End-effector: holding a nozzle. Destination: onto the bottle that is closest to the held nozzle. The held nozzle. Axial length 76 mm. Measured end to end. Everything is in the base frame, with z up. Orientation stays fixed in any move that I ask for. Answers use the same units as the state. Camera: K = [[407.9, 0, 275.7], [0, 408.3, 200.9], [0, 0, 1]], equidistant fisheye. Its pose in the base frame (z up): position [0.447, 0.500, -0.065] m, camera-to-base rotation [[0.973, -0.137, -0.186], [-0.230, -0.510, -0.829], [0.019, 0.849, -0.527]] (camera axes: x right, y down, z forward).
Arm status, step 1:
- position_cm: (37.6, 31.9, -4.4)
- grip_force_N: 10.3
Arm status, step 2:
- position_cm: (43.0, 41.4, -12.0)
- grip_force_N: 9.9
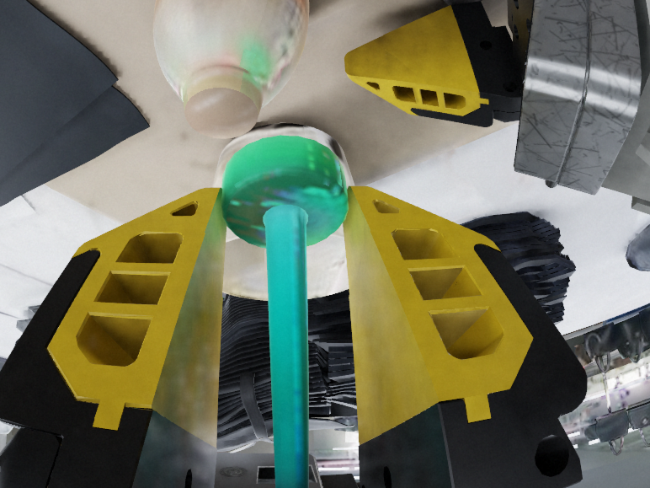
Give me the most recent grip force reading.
9.9 N
